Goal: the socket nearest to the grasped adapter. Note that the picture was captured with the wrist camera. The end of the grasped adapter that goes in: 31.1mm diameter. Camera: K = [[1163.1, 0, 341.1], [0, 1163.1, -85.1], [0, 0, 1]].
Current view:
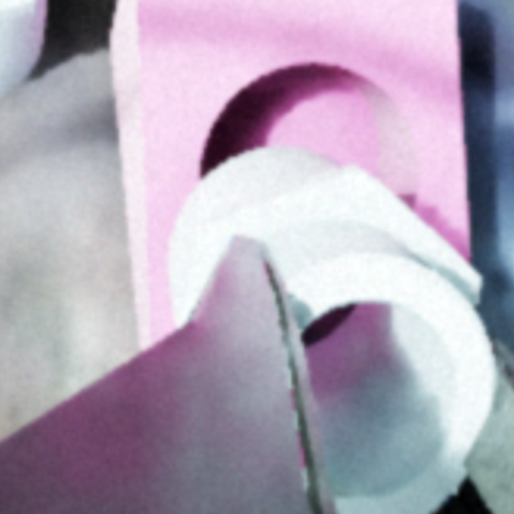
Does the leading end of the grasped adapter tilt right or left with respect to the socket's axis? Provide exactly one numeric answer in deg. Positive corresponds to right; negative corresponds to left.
0
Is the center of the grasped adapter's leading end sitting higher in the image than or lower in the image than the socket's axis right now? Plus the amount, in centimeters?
Lower, 1.11 cm
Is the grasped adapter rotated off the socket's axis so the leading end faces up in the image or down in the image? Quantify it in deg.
0 degrees
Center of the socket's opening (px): (311, 175)
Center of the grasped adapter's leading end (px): (279, 257)
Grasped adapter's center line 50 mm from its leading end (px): (344, 362)
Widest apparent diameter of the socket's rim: 228 px
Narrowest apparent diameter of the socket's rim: 218 px
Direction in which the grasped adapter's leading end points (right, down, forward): [-0.18, 0.08, 0.98]
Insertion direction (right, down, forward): [-0.17, 0.07, 0.98]
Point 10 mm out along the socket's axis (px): (322, 186)
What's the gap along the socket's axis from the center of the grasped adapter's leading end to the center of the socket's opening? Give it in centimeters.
Can't tell exactly from nearly end-on: roughly 0.00 to 1.50 cm. A look from the side would help.
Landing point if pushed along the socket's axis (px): (278, 254)
